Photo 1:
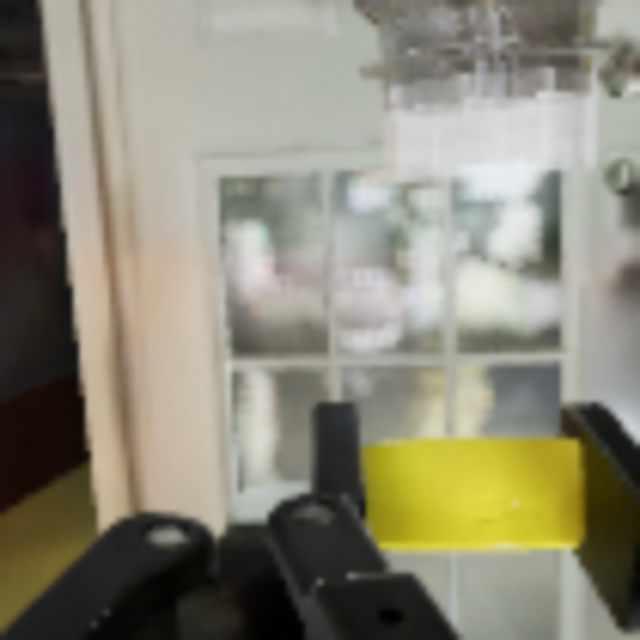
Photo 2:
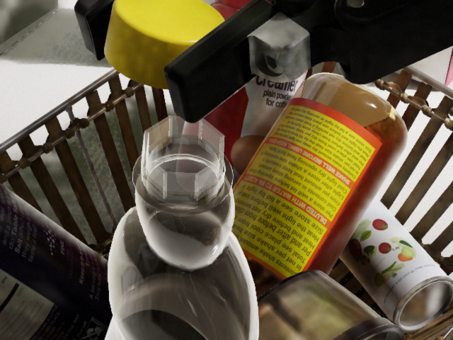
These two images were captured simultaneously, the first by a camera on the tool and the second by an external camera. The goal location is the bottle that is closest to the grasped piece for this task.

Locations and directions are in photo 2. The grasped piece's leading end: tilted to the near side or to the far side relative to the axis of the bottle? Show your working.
Leading end at (160, 60)
10 mm back along its center line: (167, 31)
If it were straight, that would be at (160, 35)
The difference has a component of 5.2 px to the far side
At about 2.22 px/mm, that's 5.2 / 2.22 = 2.3 mm
Its back end leans asin(2.3 / 10) = 13° that way, so its leading end points to the near side
Answer: near side

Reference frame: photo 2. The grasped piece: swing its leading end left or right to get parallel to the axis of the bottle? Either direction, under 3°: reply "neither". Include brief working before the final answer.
Leading end at (160, 60)
10 mm back along its center line: (167, 31)
If it were straight, that would be at (160, 35)
The difference has a component of 6.8 px right
At about 3.41 px/mm, that's 6.8 / 3.41 = 2.0 mm
Its back end leans asin(2.0 / 10) = 12° that way, so its leading end points left
Answer: right

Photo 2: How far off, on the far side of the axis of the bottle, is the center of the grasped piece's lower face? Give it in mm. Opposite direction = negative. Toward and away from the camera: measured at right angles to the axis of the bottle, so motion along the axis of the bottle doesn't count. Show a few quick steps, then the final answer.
Photo 2: leading end at (160, 60), bottle at (183, 144)
Photo 1: leading end at (468, 443), bottle at (487, 176)
Let g be the gap along the axis, d the offset away from photo 2's camera, and s the offset to the right in photo 2
s ≈ -7.3 mm
In photo 2 it looks 25.1 mm out along the axis: 0.69 g + 0.73 d + 0.01 s = 25.1
In photo 1 it looks 41.2 mm out along the axis: 1.0 g = 41.2
Solving: g = 41.2 mm, d = -4.5 mm
Answer: -4.5

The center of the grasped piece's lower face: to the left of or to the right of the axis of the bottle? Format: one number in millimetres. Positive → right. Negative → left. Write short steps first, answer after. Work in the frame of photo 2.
Leading end at (160, 60), bottle at (183, 144)
Gap along the axis ≈ 41.2 mm
Pushed straight on, it lands at (161, 154)
Its miss has a component of 22.0 px left
Scale that way ≈ 3.01 px/mm
Offset = 22.0 / 3.01 = 7.3 mm
Answer: -7.3

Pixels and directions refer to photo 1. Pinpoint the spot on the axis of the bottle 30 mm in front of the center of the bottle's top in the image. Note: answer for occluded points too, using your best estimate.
(489, 384)

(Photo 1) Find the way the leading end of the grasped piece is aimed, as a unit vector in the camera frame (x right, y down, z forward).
[-0.02, -1.00, 0.07]

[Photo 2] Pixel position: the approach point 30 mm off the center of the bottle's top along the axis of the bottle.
(184, 78)

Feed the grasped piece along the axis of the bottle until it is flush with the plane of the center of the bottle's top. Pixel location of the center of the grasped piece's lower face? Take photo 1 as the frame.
(464, 178)

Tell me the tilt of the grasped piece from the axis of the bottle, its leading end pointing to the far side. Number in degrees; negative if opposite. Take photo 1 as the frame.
18

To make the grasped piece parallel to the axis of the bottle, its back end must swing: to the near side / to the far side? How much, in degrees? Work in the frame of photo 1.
far side, 18°

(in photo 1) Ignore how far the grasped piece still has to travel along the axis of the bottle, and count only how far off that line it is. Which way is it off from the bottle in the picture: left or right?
Left

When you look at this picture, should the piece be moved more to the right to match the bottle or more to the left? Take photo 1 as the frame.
right
